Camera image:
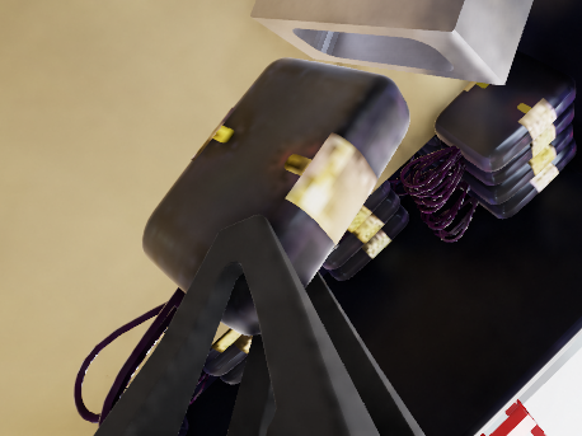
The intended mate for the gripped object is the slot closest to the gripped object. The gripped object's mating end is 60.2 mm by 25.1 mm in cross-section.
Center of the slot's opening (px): (367, 49)
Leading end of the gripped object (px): (345, 77)
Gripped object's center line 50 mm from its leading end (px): (262, 193)
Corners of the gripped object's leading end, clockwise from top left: (286, 53), (393, 71), (411, 105), (307, 82)
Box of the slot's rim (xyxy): [283, 27, 462, 74]
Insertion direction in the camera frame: [0.35, -0.93, 0.09]
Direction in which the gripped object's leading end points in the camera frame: [0.56, -0.77, 0.30]
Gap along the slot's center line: 12 mm
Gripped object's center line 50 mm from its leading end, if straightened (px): (294, 212)
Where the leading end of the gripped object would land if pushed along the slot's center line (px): (357, 45)
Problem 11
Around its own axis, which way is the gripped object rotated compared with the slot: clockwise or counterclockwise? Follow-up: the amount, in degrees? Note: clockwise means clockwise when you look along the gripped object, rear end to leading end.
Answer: Counterclockwise, 1°
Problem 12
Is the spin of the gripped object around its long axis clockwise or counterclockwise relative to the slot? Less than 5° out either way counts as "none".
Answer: none
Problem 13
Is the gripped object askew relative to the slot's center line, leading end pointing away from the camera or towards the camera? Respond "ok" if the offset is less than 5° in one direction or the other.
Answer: Away
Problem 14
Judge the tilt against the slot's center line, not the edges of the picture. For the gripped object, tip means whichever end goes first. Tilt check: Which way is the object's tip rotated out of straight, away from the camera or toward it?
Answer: The tip is rotated 14° away from the camera.
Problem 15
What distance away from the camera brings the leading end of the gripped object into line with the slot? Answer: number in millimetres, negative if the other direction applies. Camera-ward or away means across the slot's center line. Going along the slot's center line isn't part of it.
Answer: 0
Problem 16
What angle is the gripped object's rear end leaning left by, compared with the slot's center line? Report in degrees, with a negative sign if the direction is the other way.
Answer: +14
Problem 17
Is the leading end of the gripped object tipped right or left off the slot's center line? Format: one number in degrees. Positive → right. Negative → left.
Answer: +14
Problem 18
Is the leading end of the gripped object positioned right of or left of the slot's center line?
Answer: Left
